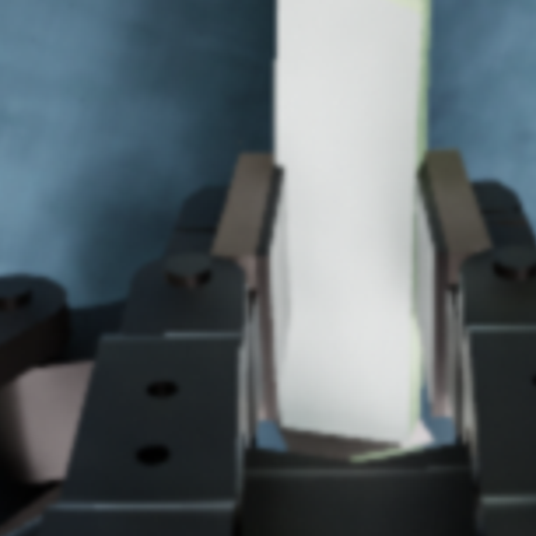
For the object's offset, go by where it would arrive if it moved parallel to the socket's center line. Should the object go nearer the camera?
No
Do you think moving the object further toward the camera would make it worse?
Yes
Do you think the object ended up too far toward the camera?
Yes
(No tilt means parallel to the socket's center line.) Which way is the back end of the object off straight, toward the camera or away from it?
Away from the camera, by 7°.
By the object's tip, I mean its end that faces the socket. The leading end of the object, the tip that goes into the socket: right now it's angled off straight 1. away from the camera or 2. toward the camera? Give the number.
2
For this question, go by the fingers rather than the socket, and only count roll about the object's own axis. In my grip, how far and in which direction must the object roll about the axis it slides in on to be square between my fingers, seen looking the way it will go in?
15° counterclockwise
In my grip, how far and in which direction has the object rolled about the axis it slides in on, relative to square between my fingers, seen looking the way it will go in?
15° clockwise
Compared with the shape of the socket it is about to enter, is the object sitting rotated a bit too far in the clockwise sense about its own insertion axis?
Yes
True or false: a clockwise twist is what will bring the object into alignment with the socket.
False
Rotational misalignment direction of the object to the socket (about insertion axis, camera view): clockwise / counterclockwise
clockwise
